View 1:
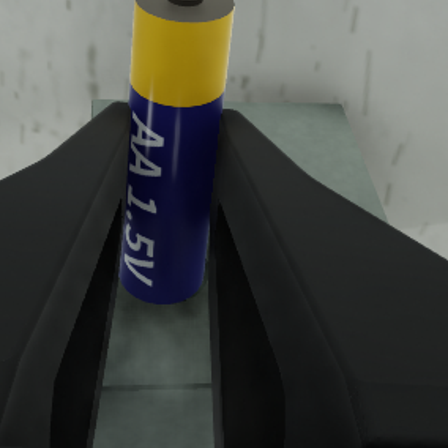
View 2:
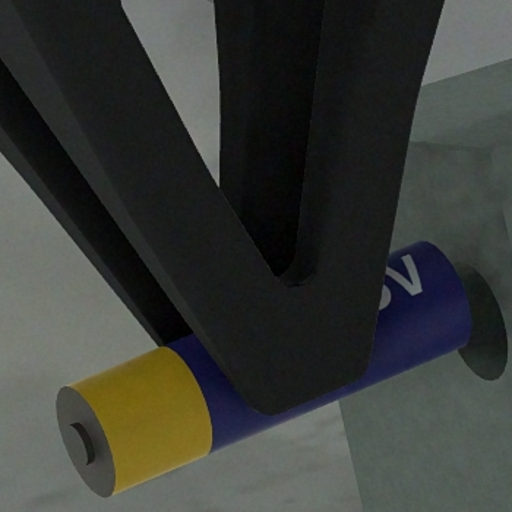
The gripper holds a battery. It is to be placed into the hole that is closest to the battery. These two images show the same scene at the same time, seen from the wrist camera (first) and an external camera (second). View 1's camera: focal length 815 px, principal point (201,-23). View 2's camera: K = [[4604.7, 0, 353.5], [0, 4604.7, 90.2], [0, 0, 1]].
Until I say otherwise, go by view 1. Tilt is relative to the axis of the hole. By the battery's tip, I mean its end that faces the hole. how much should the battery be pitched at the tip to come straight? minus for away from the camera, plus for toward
-4°
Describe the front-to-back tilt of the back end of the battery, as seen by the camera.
Leaning away from the camera
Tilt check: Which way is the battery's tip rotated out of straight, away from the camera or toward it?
The tip is rotated 4° toward the camera.
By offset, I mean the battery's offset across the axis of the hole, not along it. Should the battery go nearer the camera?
No
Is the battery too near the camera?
Yes
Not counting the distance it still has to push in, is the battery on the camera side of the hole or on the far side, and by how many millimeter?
On the camera side, 4.8 mm.
